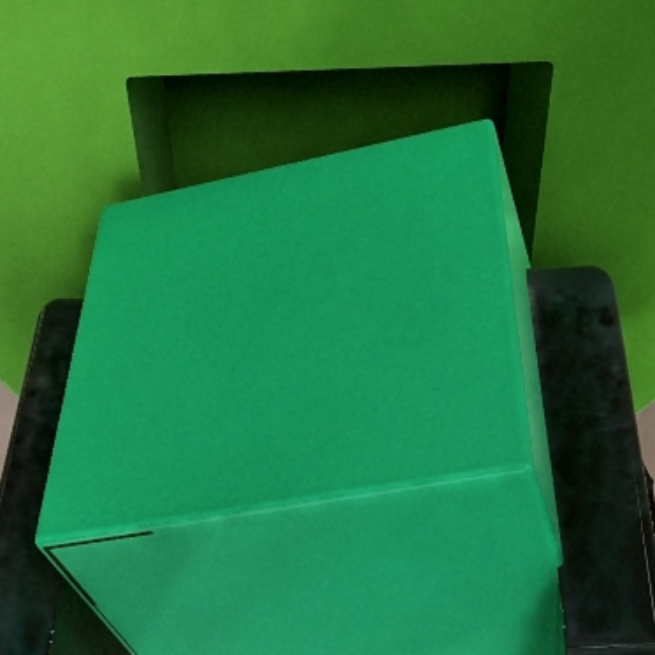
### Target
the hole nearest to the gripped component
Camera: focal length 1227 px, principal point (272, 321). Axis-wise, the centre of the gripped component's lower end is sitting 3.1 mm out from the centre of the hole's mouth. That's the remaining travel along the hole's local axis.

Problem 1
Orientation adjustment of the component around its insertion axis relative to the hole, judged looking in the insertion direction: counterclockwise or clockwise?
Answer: clockwise
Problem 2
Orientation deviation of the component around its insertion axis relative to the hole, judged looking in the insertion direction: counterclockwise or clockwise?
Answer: counterclockwise
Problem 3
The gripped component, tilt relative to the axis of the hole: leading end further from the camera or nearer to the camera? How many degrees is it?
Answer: Nearer, 5°
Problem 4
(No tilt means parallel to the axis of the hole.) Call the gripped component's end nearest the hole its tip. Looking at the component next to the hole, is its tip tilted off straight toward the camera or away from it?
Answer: Its tip is tilted off toward the camera.
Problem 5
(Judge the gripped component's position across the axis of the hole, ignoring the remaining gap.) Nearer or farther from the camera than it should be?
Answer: farther
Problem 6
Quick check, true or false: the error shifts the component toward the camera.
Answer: False
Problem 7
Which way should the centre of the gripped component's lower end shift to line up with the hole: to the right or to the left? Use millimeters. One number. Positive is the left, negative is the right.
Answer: 0
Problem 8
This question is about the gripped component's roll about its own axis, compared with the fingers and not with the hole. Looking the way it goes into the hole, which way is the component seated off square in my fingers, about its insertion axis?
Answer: Counterclockwise
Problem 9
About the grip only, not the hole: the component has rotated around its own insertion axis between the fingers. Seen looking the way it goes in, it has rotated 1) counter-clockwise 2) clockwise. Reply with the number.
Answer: 1
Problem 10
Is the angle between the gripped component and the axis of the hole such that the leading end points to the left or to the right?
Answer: Right
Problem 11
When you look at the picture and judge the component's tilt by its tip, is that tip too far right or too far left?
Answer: The tip is too far right.
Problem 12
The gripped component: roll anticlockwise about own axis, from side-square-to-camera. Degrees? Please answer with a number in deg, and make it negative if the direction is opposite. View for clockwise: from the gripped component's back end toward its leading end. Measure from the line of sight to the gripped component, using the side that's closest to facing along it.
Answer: 17
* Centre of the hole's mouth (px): (340, 236)
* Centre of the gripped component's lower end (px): (344, 297)
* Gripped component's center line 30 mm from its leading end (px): (342, 573)
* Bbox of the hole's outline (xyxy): [124, 61, 554, 376]
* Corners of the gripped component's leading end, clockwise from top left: (100, 204), (492, 114), (560, 378), (234, 433)
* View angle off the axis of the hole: 39°
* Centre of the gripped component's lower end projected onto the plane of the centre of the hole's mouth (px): (344, 276)
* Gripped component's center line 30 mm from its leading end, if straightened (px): (355, 554)
